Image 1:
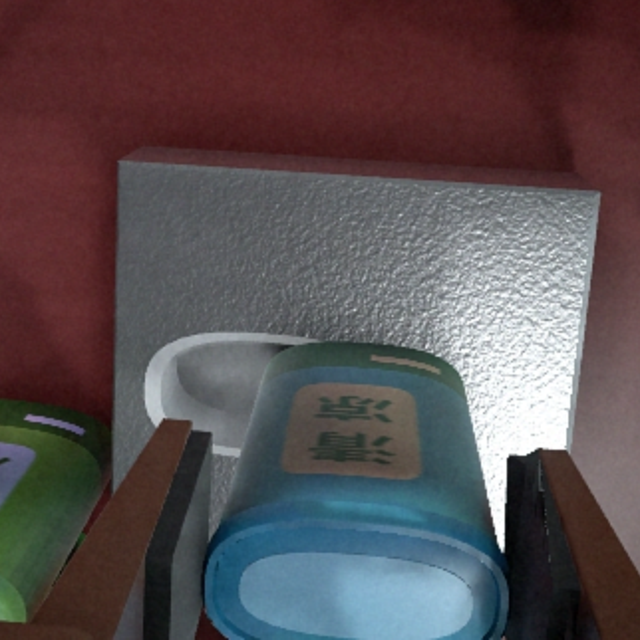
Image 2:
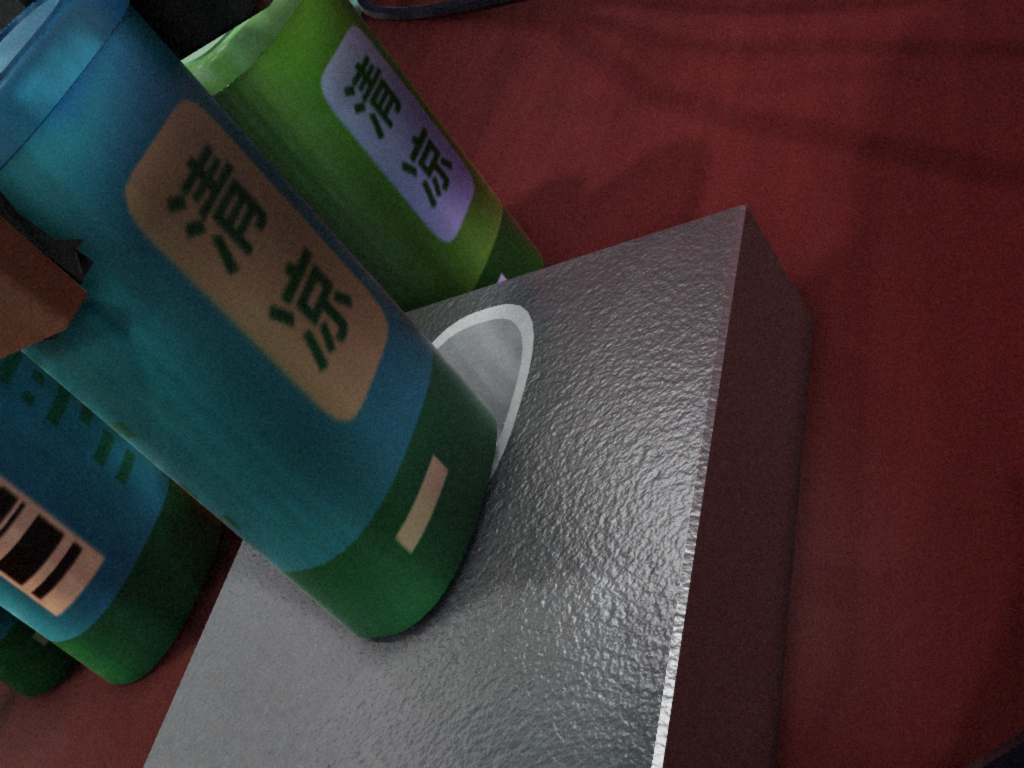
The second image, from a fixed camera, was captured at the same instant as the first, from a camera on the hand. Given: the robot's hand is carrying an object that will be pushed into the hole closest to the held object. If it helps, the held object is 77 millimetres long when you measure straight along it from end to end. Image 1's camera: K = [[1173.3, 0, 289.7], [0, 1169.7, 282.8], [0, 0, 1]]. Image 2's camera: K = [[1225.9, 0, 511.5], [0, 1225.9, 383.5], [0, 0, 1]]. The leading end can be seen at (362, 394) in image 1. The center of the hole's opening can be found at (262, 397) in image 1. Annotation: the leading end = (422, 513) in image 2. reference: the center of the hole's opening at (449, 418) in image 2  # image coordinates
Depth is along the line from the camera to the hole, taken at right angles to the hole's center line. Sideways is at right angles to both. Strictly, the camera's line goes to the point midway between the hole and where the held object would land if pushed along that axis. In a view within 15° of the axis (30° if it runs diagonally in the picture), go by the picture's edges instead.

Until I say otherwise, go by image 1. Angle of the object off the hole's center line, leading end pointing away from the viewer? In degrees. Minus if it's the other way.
-1.3

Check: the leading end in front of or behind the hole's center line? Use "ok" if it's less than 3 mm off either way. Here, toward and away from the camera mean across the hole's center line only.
in front

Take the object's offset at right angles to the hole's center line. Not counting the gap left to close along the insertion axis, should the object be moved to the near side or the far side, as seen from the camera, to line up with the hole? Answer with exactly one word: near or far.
far

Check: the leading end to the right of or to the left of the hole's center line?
right

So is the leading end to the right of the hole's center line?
yes
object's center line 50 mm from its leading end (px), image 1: (358, 506)
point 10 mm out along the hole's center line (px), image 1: (257, 414)
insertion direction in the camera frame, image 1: [0.07, -0.23, 0.97]
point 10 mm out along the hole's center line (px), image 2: (410, 374)
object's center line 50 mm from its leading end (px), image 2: (165, 259)
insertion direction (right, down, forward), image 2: [0.53, 0.64, 0.56]
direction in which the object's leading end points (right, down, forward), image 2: [0.55, 0.64, 0.54]
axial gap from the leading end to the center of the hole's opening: 1.7 mm
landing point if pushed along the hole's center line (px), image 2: (429, 520)
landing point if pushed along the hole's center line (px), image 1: (362, 391)

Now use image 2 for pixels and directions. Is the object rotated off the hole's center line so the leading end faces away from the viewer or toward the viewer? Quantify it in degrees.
toward, 1.0°
